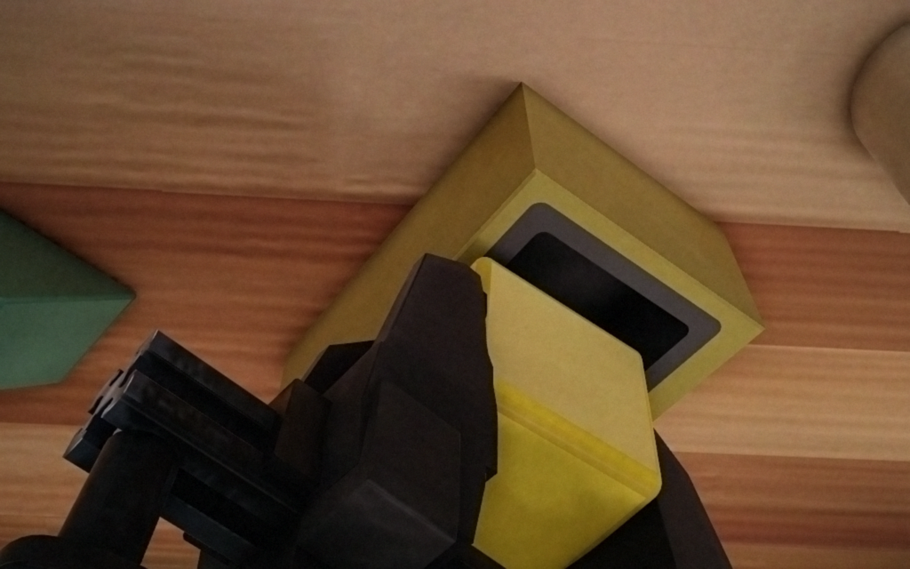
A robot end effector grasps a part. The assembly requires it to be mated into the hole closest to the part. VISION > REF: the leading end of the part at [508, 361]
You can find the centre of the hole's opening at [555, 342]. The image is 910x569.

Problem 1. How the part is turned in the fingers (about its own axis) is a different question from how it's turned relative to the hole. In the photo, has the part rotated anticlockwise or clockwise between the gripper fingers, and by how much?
It has rotated 8° anticlockwise between the fingers.

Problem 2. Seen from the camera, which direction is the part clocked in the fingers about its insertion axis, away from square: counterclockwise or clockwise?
counterclockwise

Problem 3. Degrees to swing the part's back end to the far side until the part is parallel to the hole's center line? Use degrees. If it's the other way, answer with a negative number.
3

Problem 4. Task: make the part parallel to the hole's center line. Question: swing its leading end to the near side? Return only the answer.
Yes

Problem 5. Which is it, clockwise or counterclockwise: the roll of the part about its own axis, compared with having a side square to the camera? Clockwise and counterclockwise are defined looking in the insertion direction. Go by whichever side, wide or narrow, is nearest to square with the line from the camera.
Clockwise

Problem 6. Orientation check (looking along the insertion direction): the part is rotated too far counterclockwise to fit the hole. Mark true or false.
True

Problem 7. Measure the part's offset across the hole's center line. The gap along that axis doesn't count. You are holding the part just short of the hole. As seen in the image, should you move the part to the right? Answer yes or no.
Yes

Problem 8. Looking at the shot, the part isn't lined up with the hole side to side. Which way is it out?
Left

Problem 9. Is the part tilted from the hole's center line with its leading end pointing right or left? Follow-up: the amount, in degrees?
4° right

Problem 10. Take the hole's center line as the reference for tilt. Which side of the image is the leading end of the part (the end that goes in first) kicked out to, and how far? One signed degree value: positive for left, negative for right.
-4°
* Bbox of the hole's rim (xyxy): [419, 227, 693, 439]
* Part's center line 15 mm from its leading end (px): [505, 427]
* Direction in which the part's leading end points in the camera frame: [0.07, -0.55, 0.83]
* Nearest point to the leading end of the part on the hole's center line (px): [557, 360]
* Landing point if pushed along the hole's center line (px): [506, 343]
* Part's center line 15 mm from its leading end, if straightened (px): [514, 430]
